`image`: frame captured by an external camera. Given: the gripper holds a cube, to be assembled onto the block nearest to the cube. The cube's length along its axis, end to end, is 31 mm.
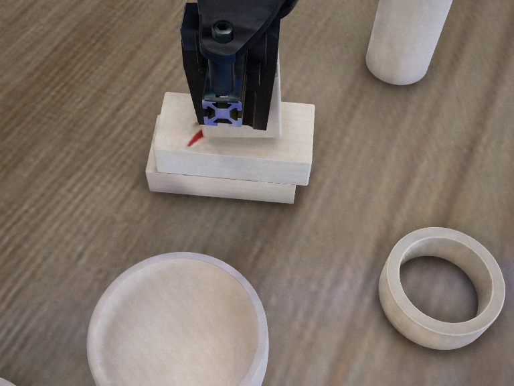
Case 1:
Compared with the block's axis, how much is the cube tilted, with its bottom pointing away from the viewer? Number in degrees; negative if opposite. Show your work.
If it were straight, the cube would be seen about 41° from end-on
It's seen about 41° from end-on
Its top leans 41 - 41 = 0°
Final answer: 0
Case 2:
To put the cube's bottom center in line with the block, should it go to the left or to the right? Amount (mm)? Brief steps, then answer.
Bottom at (242, 109), block at (235, 125)
Gap along the axis ≈ 3.5 mm
Pushed straight on, it lands at (242, 115)
Its miss has a component of 6.9 px to the right
Scale that way ≈ 2.59 px/mm
Offset = 6.9 / 2.59 = 2.7 mm
Final answer: 2.7 mm left
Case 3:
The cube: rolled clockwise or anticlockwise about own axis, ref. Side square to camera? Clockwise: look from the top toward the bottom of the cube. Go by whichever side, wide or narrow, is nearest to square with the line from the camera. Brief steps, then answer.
Across its bottom, its midline runs from (203, 109) to (282, 108)
Square to the camera, that would run from (203, 113) to (281, 104)
So it's rolled about 8° clockwise
Final answer: clockwise
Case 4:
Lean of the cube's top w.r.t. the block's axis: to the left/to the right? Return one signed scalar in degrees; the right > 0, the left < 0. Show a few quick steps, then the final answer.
Bottom at (242, 109)
10 mm back along its center line: (240, 91)
If it were straight, that would be at (243, 91)
The difference has a component of 2.3 px to the left
At about 2.71 px/mm, that's 2.3 / 2.71 = 0.8 mm
Its top leans asin(0.8 / 10) = 5° that way, so its bottom points to the right
Final answer: -5
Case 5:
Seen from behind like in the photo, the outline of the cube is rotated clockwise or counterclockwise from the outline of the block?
counterclockwise
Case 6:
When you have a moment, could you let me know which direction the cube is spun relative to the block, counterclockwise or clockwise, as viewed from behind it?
Counterclockwise
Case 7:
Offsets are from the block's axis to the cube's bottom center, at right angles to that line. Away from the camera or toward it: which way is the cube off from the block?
away
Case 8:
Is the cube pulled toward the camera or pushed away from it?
pushed
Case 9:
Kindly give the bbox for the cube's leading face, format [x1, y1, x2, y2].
[200, 80, 282, 138]
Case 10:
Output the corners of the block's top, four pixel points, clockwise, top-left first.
(165, 90), (315, 103), (312, 163), (151, 148)
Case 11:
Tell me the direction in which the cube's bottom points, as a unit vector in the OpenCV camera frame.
[0.06, 0.55, 0.84]
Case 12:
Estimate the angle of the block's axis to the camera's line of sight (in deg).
39
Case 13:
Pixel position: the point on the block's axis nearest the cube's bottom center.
(235, 119)
